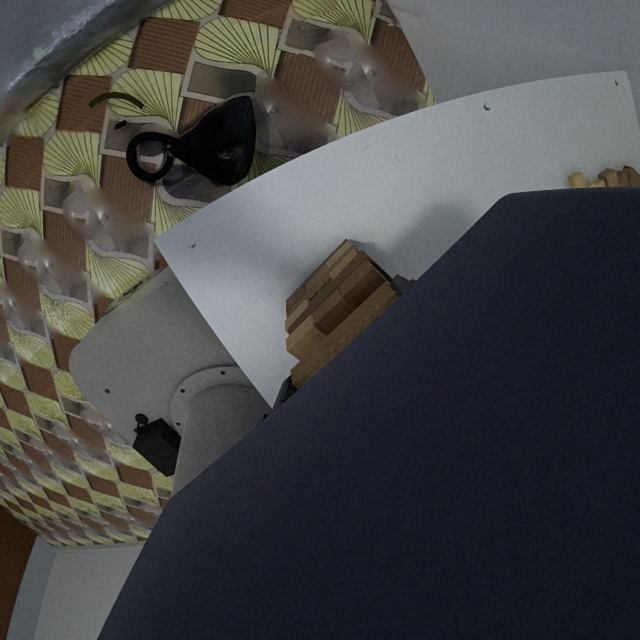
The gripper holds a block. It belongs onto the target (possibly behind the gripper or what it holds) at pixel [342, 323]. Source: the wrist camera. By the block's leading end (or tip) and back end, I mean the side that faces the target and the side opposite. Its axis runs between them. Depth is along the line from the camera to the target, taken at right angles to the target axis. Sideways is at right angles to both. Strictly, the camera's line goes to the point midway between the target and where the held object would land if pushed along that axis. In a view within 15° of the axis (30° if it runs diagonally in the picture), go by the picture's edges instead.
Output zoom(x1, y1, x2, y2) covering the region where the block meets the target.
zoom(260, 220, 470, 430)
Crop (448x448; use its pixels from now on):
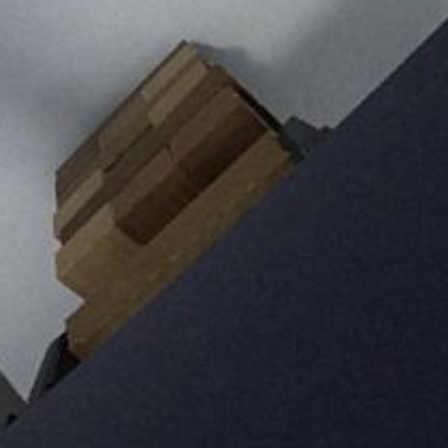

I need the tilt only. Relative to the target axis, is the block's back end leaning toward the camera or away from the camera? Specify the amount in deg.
1° away

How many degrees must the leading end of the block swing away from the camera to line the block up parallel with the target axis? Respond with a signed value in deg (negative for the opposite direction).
+1
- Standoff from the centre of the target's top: 15.3 mm
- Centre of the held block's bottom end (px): x=192, y=255
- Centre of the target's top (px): x=176, y=220

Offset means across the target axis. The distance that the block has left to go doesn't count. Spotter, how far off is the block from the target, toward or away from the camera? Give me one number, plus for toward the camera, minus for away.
-1.6 mm

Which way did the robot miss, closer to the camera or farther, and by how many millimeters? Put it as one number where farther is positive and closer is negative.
+1.6 mm

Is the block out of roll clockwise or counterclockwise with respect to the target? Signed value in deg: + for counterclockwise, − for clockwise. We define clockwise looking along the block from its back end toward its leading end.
-1
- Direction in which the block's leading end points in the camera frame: [-0.13, -0.47, 0.87]
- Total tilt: 1°
